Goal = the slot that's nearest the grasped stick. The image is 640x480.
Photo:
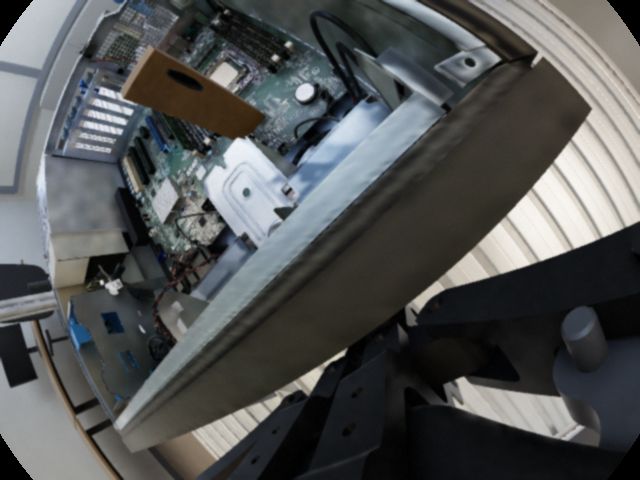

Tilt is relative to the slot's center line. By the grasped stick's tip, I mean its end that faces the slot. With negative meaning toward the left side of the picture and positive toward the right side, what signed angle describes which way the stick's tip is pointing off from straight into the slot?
-3°
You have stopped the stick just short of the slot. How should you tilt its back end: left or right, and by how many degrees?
Left, 3°
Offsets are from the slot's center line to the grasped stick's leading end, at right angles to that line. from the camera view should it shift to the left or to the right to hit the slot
to the right
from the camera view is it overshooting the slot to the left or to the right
to the left
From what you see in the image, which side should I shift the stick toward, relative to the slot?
The right
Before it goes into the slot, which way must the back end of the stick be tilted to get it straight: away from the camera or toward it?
The back end must be tilted 7° toward the camera.
